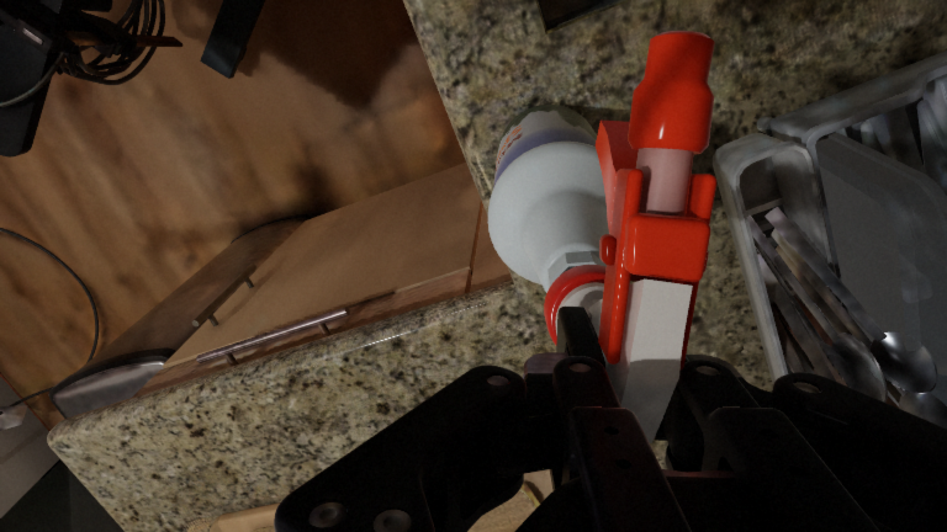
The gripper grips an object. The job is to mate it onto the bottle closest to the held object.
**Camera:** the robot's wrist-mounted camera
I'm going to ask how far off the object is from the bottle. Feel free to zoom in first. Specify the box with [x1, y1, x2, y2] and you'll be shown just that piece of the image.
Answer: [360, 92, 800, 532]
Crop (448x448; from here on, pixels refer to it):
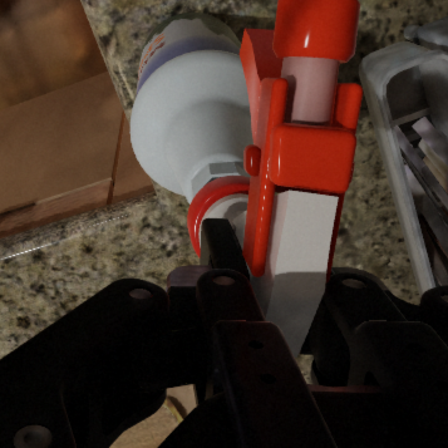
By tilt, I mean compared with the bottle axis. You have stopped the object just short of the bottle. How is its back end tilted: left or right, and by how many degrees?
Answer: Right, 4°
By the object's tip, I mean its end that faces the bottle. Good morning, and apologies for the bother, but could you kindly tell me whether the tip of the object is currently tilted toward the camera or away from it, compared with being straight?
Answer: Away
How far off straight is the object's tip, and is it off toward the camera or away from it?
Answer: 14°, away from the camera
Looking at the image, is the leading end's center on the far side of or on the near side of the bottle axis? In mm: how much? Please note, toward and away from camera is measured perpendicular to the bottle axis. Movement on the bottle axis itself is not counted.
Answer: Near side, 7.7 mm
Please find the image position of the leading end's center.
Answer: [233, 220]
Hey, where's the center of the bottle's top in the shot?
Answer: [224, 201]
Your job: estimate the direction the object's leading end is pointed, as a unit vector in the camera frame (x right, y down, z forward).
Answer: [0.06, -0.18, 0.98]
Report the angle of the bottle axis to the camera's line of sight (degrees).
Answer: 28°
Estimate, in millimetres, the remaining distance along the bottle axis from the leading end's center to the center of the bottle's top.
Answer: 29.6 mm
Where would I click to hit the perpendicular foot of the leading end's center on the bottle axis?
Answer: [233, 239]
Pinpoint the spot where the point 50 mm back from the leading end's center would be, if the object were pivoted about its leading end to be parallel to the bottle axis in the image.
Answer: [256, 308]
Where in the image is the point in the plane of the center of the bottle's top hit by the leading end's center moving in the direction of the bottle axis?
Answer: [224, 184]
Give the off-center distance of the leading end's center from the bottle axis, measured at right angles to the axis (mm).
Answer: 7.8 mm
